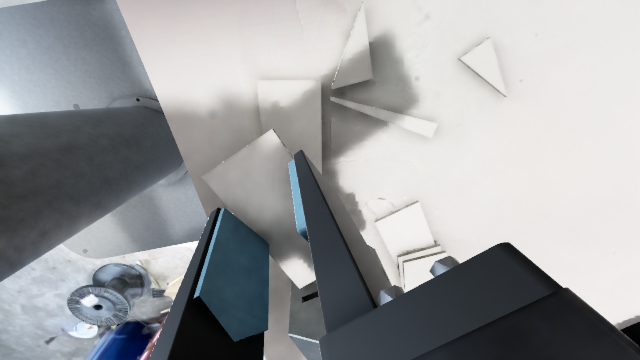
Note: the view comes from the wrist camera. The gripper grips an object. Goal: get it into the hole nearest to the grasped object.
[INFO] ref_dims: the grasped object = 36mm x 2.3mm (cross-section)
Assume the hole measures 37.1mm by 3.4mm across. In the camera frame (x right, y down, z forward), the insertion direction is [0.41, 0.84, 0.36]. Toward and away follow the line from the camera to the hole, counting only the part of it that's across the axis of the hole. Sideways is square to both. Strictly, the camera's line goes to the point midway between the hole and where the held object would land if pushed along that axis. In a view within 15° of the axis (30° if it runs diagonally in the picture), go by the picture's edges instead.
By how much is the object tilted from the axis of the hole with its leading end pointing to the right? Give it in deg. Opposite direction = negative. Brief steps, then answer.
Leading end at (329, 270)
50 mm back along its center line: (269, 194)
If it were straight, that would be at (283, 188)
The difference has a component of 15.2 px to the left
At about 2.37 px/mm, that's 15.2 / 2.37 = 6.4 mm
Its tail end leans asin(6.4 / 50) = 7° that way, so its leading end points to the right
Answer: 7
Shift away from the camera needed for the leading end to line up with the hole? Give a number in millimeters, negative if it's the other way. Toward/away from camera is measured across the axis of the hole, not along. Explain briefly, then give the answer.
Leading end at (329, 270), hole at (335, 286)
Gap along the axis ≈ 7.0 mm
Pushed straight in, it lands at (334, 280)
Its miss has a component of 6.0 px further from the camera
Scale that way ≈ 1.5 px/mm
Offset = 6.0 / 1.5 = 4.0 mm
Answer: -4.0
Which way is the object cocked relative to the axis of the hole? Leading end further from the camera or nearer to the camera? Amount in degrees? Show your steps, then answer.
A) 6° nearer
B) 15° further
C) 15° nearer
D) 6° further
If it were straight, the object would be seen about 48° from end-on
It's seen about 54° from end-on
Its tail end leans 54 - 48 = 6° further from the camera, so its leading end points nearer to the camera
Answer: A
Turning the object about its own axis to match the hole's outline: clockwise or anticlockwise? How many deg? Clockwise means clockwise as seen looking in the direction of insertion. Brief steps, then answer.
Across its leading end, its midline runs from (299, 287) to (360, 253)
Matched to the hole, that would run from (299, 287) to (360, 253)
So it's rolled about 0°
Answer: 0°
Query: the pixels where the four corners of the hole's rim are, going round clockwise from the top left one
(301, 297), (369, 270), (371, 275), (301, 303)
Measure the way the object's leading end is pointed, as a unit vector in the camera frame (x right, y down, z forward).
[0.54, 0.79, 0.30]
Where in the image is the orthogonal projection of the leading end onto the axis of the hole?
(330, 277)
